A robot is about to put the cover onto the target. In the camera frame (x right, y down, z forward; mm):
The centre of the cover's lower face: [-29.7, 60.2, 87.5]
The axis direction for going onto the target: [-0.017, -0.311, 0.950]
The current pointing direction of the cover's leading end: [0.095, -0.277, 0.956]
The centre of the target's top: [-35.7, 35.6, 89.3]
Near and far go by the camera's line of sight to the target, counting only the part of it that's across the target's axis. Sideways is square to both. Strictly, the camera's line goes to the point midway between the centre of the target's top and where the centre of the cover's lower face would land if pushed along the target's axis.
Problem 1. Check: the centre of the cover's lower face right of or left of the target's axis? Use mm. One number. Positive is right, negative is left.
14.4

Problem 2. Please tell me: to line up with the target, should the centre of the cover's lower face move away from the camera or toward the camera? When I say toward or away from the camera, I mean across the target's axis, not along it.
toward

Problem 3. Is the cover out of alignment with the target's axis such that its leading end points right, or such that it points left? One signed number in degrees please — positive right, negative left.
7
